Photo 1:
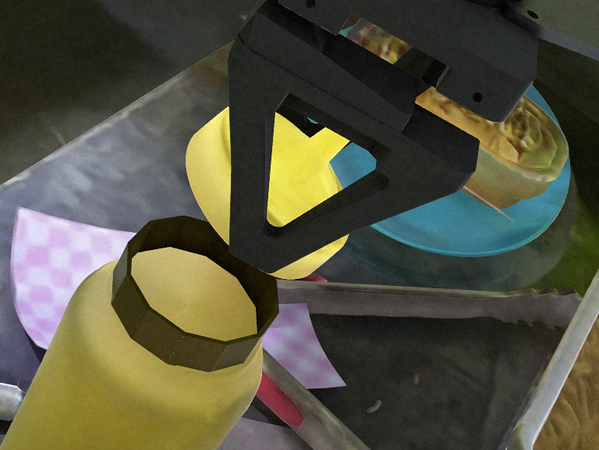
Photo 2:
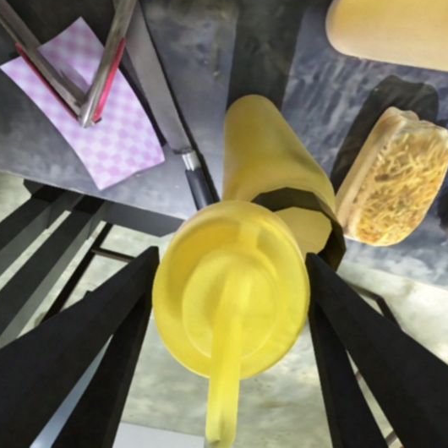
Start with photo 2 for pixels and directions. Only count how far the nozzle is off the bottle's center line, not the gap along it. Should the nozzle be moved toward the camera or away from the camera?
away from the camera
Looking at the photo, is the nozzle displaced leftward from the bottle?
Yes
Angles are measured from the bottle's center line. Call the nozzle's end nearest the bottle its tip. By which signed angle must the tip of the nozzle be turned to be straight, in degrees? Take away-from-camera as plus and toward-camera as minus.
-18°
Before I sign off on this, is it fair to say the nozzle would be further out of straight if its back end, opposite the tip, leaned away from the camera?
No
